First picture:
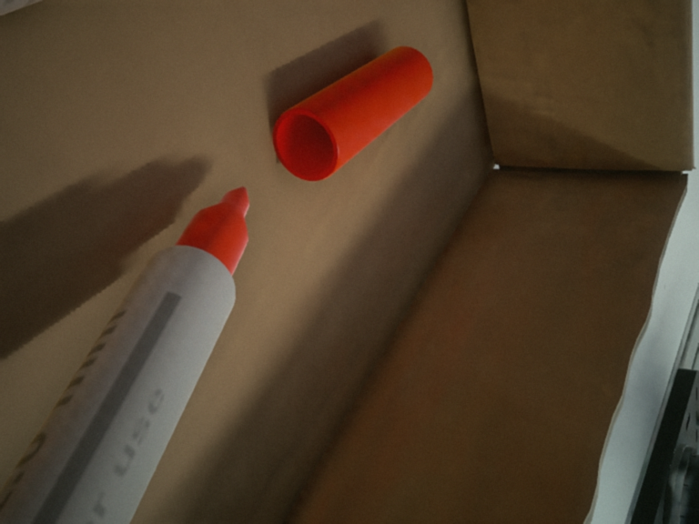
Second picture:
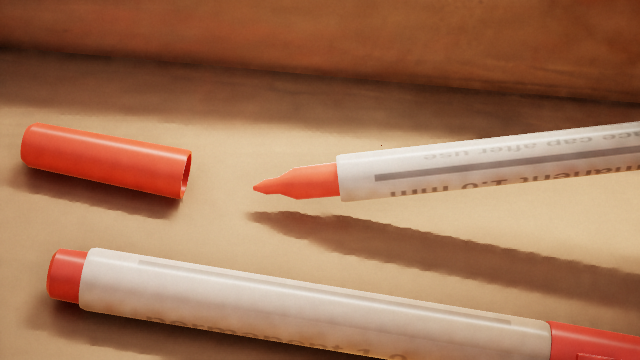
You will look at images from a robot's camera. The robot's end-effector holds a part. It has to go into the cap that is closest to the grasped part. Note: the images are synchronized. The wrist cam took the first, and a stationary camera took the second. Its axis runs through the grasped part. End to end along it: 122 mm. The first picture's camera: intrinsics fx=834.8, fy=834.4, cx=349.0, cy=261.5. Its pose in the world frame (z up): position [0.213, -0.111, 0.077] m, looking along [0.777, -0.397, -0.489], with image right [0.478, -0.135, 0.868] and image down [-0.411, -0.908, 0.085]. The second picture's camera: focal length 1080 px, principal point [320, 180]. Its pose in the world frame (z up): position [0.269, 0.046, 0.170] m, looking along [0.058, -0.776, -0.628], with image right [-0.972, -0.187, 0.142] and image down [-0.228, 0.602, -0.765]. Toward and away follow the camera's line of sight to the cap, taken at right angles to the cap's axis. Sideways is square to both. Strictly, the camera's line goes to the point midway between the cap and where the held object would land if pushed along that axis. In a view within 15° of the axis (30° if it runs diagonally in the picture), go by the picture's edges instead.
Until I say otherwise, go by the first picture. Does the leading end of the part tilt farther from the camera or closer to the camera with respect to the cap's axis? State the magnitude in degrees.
Farther, 9°
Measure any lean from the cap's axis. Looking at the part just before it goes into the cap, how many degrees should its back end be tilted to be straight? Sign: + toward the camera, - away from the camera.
-9°
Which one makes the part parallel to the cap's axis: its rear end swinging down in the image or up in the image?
Up
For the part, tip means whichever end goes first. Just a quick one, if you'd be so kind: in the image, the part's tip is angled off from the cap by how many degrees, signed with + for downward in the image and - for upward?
-15°
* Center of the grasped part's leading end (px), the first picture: [243, 189]
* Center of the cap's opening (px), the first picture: [304, 146]
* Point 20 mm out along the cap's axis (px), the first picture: [227, 200]
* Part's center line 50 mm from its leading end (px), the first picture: [76, 488]
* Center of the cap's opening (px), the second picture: [186, 174]
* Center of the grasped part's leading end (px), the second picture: [253, 188]
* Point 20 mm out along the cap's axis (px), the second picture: [270, 191]
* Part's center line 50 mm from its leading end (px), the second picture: [467, 164]
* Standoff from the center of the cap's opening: 16.0 mm
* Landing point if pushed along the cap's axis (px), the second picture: [186, 175]
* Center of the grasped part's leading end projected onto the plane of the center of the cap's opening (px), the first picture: [303, 147]
